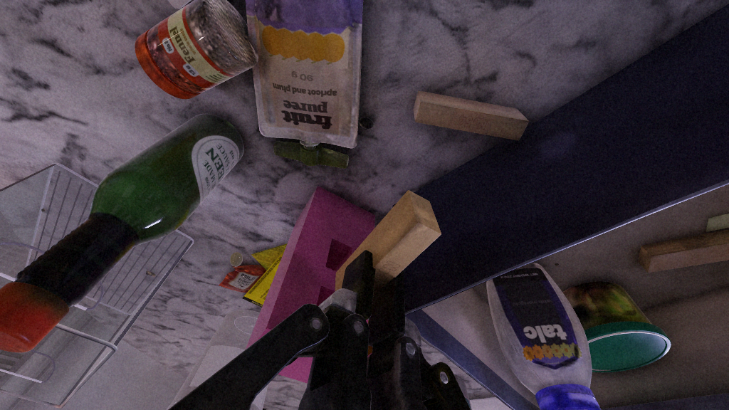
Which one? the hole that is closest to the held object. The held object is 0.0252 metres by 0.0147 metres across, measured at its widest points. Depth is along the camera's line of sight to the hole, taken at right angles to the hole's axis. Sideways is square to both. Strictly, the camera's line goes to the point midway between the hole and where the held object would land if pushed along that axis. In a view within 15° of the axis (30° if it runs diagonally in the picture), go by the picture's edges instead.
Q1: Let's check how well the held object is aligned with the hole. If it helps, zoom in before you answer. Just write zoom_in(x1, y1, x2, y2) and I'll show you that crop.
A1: zoom_in(220, 140, 450, 370)
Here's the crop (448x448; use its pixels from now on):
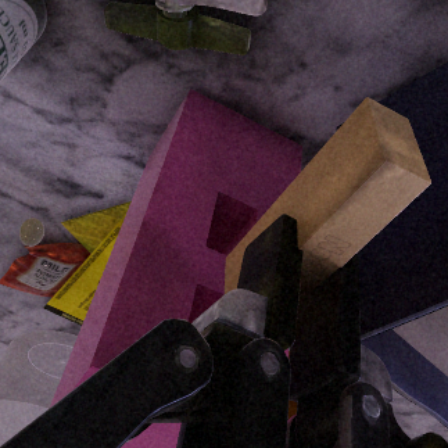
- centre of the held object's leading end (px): (244, 297)
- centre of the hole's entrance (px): (213, 330)
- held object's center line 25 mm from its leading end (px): (287, 252)
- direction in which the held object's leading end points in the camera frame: [-0.54, 0.68, 0.50]
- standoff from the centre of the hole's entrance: 22 mm
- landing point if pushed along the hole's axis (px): (213, 328)
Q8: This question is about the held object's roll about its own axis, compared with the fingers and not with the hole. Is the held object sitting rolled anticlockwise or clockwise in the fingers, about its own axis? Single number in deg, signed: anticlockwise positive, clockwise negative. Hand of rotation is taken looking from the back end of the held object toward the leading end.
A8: 6
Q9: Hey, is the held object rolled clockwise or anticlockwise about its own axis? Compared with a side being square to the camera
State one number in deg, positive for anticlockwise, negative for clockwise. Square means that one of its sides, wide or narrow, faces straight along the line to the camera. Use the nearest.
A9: 35
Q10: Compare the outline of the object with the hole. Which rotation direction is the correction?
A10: Clockwise
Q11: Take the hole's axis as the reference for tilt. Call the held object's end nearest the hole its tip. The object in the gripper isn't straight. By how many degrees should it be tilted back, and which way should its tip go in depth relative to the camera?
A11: 4°, tip away from the camera
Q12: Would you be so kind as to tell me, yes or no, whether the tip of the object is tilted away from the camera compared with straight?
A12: No
